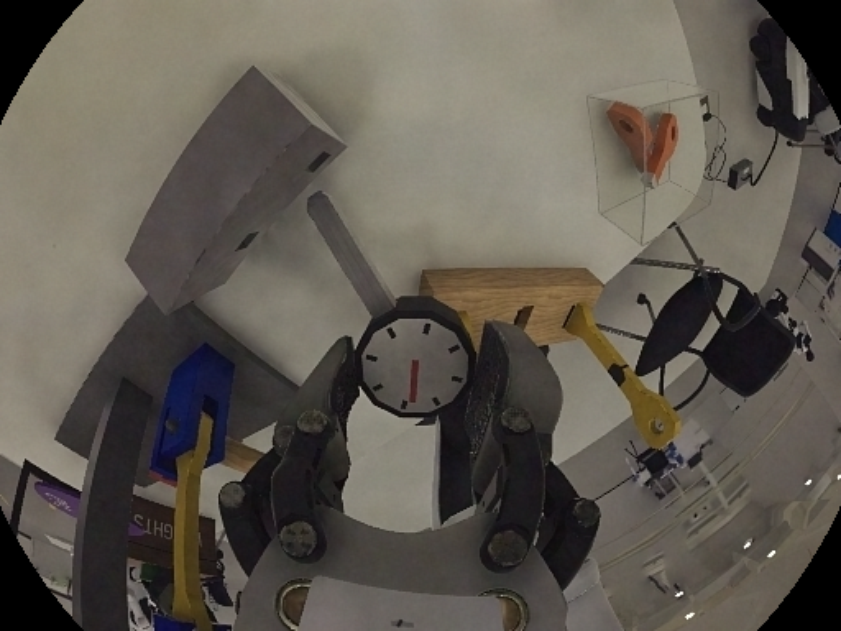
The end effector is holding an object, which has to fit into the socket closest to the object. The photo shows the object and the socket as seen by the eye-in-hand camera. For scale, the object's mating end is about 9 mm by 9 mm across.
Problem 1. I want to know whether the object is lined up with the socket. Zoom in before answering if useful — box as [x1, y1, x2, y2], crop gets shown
[200, 140, 370, 310]
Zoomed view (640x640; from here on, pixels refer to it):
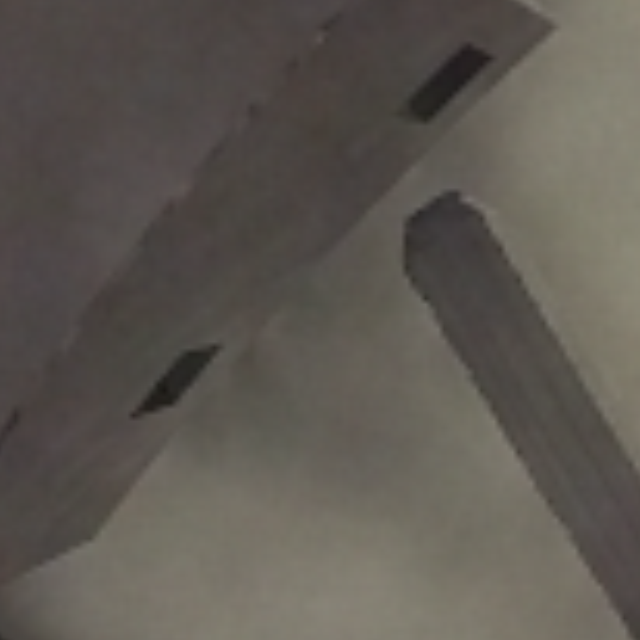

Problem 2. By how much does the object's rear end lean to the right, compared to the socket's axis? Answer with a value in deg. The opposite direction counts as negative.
-11

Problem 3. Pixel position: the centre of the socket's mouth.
(445, 85)

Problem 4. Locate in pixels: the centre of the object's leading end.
(434, 206)

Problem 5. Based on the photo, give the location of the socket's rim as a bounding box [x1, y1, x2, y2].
[391, 43, 495, 124]

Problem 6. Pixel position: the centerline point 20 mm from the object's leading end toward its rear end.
(538, 378)

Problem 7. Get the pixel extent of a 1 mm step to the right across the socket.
10.6

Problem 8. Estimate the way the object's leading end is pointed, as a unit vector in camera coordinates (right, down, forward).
[-0.50, -0.83, -0.25]

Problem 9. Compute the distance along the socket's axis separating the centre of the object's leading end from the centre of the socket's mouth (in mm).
8.0

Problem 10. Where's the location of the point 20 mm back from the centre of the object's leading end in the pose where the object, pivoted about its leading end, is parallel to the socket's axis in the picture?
(570, 354)

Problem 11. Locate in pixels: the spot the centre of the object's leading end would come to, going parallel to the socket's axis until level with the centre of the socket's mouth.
(382, 149)

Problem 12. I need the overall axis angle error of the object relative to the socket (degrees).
11
